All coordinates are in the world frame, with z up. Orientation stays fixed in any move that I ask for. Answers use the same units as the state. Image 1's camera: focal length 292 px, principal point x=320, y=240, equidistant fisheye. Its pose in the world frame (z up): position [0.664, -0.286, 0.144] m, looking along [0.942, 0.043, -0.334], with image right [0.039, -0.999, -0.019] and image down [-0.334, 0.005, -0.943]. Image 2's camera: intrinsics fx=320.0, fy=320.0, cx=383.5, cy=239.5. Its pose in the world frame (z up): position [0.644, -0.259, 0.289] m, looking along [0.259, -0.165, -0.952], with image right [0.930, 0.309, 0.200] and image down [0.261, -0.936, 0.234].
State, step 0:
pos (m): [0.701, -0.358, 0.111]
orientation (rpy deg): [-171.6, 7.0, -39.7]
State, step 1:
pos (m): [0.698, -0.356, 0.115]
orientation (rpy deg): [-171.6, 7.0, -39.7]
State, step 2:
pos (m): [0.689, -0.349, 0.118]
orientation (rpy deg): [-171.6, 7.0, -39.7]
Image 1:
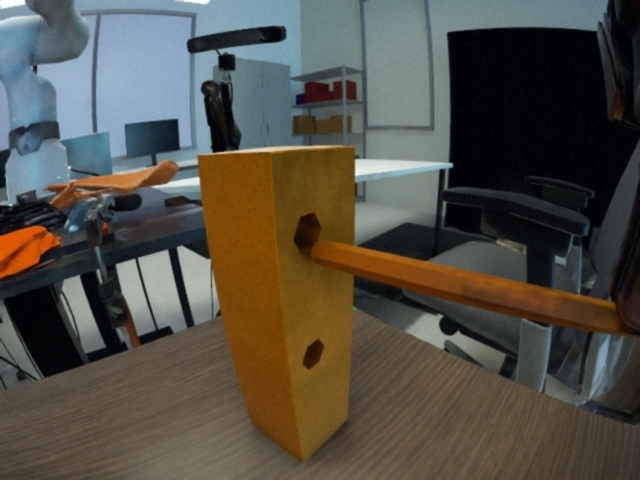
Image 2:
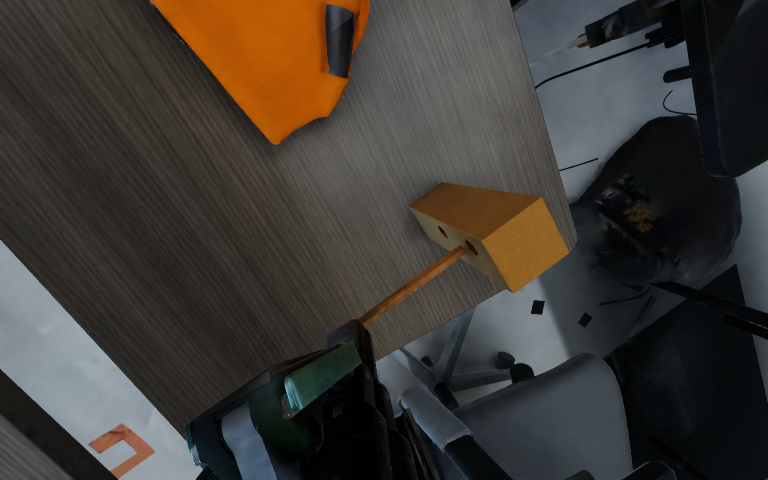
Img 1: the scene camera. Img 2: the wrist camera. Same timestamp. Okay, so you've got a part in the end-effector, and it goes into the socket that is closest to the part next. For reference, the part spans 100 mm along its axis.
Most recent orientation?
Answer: [-171.6, 7.0, -39.7]

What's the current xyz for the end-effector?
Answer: [0.689, -0.349, 0.118]

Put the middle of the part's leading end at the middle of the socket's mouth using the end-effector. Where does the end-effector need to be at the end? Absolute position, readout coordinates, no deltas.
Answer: [0.691, -0.346, 0.122]

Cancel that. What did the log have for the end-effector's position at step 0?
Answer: [0.701, -0.358, 0.111]

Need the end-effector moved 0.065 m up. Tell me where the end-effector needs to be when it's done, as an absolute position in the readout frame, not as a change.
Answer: [0.689, -0.349, 0.183]
